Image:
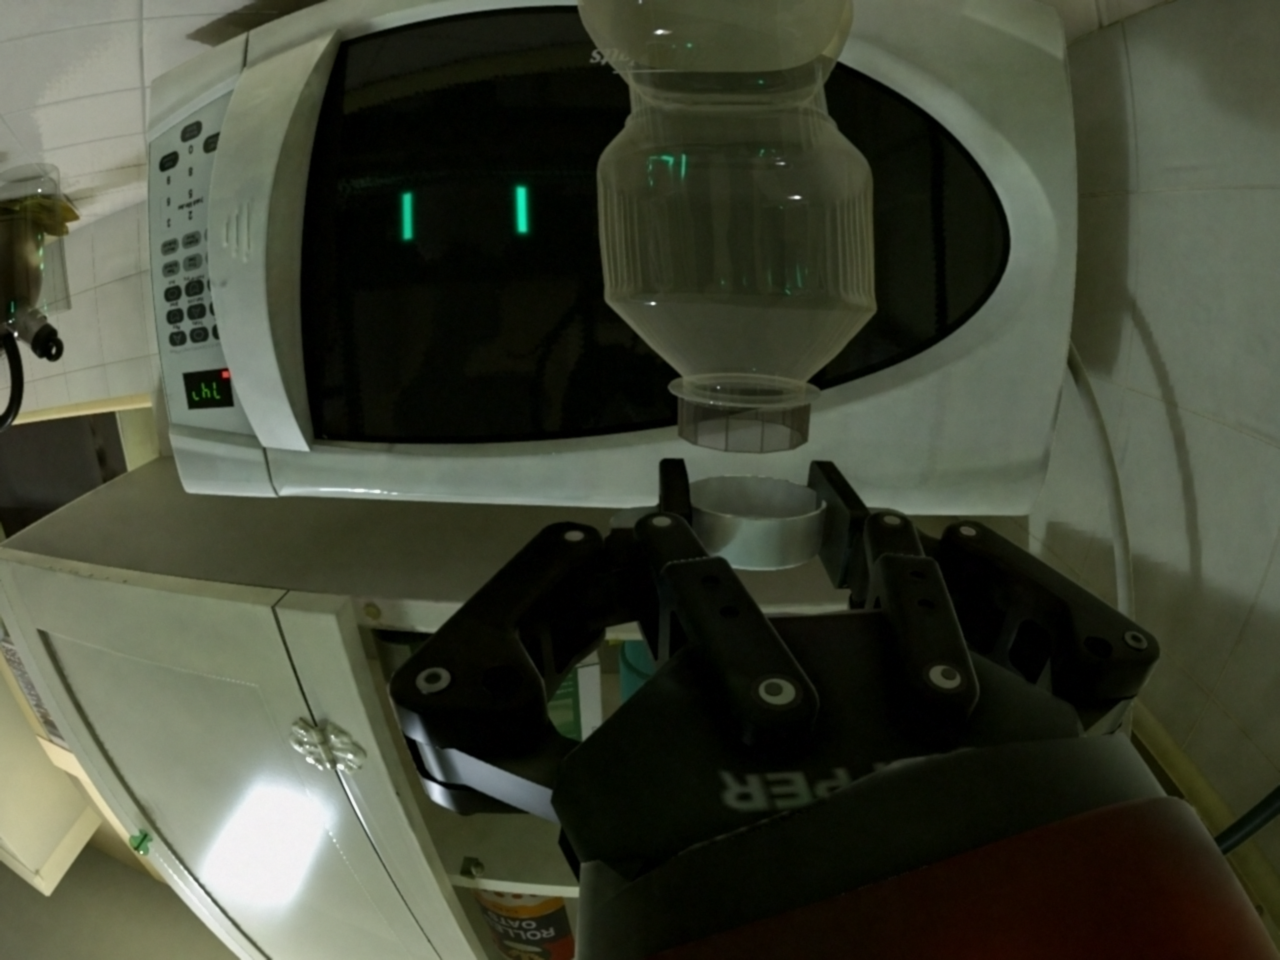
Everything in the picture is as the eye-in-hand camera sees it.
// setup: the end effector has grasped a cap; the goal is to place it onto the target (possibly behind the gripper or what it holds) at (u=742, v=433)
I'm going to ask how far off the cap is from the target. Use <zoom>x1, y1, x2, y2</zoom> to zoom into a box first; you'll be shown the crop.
<zoom>590, 350, 870, 630</zoom>
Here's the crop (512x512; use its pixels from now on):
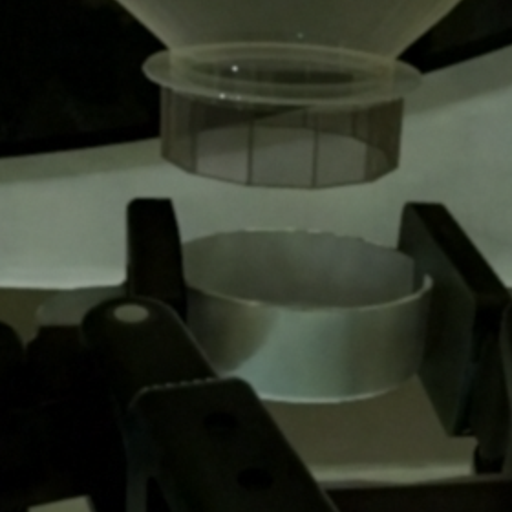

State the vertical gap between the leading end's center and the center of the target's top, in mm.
17.2 mm

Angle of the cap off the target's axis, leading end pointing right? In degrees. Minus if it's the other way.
0

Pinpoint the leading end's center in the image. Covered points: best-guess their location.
(299,264)

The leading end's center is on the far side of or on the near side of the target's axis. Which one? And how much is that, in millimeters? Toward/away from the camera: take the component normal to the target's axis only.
far side, 0.8 mm

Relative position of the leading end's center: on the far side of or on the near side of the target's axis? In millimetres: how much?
far side, 0.8 mm

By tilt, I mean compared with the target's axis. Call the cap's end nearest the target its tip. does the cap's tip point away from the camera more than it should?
yes

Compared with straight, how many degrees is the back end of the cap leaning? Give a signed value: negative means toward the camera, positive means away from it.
-4°

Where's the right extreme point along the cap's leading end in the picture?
(432,273)

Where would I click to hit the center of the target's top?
(279,153)

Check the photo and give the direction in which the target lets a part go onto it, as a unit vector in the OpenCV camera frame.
[-0.01, -0.94, -0.34]

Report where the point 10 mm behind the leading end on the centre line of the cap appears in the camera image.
(294,327)

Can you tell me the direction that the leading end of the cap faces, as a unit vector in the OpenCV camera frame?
[0.01, -0.96, -0.28]

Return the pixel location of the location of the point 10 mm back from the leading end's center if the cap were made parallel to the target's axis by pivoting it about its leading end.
(294,325)

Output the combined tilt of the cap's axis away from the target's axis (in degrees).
4°
